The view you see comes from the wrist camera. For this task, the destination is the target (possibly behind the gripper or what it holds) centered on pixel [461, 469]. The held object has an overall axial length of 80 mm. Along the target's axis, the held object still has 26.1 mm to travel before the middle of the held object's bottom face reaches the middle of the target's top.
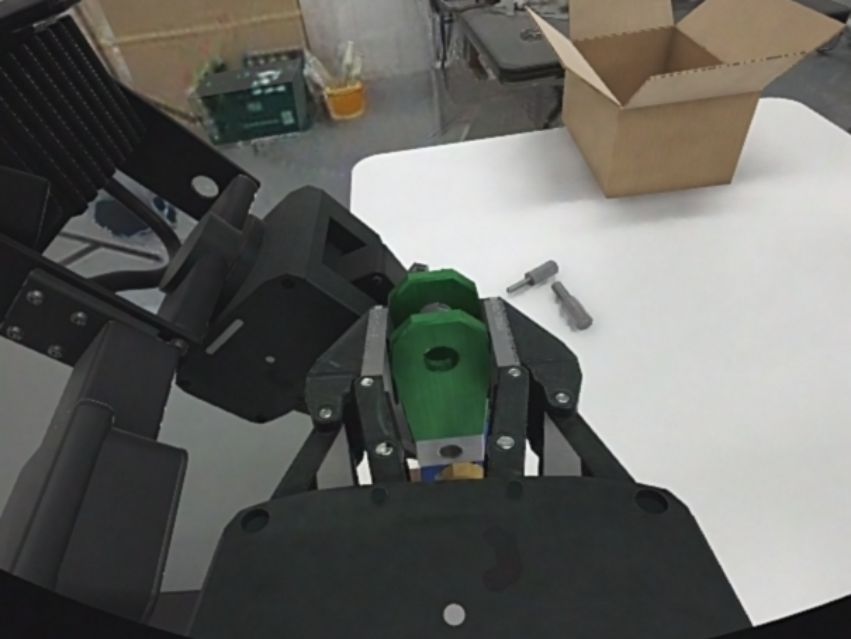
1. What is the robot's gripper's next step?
Shift the held object 4.1 mm to the right and 3.4 mm further from the camera. Then slide it straight on.
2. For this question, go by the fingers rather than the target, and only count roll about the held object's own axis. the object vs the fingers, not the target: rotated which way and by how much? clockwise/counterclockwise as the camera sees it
counterclockwise, 2°
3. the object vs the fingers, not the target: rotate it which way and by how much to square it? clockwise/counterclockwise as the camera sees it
clockwise, 2°
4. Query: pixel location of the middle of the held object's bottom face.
(449, 443)
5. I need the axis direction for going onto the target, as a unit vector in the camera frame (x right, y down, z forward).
[0.13, 0.71, 0.69]
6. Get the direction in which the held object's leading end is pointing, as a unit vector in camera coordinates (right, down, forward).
[0.12, 0.70, 0.70]
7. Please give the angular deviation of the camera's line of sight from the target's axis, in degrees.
31
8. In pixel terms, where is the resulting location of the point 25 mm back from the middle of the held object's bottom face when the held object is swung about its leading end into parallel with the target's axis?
(444, 405)
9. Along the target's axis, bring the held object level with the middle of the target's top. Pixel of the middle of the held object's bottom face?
(452, 477)
